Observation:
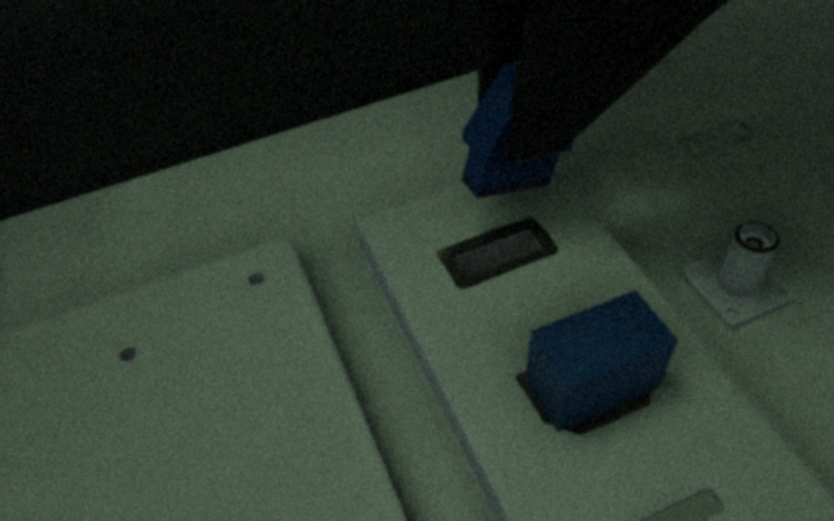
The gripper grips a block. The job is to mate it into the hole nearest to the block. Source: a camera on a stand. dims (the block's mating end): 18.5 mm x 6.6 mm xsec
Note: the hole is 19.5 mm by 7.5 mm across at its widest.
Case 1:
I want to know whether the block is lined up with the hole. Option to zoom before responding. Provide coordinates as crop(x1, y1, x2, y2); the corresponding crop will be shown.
crop(400, 100, 600, 300)
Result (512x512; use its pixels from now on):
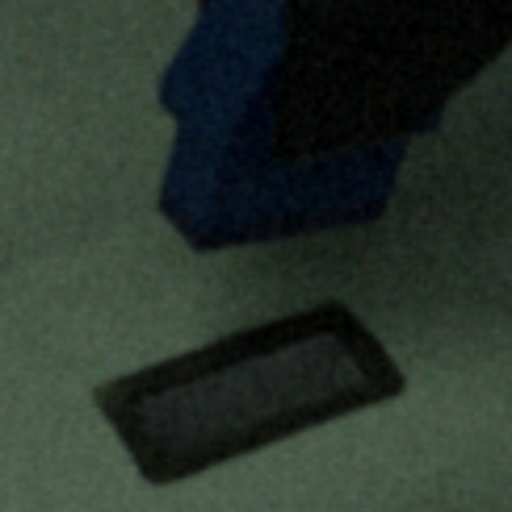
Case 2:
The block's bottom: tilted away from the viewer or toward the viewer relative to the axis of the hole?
toward
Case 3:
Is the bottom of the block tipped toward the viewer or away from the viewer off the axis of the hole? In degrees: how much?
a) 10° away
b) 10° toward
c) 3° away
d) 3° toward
b
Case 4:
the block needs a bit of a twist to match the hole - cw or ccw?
cw
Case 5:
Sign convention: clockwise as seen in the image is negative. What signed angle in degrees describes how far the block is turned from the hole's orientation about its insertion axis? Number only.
4
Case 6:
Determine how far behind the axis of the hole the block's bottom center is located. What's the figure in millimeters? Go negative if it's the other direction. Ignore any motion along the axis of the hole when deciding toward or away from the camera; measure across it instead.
+8
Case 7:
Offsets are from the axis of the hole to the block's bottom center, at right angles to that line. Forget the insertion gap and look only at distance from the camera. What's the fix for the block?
Move it toward the camera.
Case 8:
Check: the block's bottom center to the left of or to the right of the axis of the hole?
right
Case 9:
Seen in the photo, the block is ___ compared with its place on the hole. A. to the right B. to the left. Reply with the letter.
A
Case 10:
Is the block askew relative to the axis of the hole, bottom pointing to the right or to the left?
left
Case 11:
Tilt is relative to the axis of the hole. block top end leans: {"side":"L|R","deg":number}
{"side":"R","deg":13}
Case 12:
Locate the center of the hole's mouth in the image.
[250, 388]
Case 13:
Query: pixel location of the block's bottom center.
[270, 213]
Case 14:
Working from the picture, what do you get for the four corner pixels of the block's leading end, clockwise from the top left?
[155, 206], [339, 176], [382, 219], [195, 252]
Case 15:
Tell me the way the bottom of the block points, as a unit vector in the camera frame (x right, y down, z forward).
[-0.16, 0.75, 0.65]
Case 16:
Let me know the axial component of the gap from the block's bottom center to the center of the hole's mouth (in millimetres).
13 mm
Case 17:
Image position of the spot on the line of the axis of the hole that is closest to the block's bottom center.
[251, 279]
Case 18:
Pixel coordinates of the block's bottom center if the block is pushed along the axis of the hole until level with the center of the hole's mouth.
[268, 322]
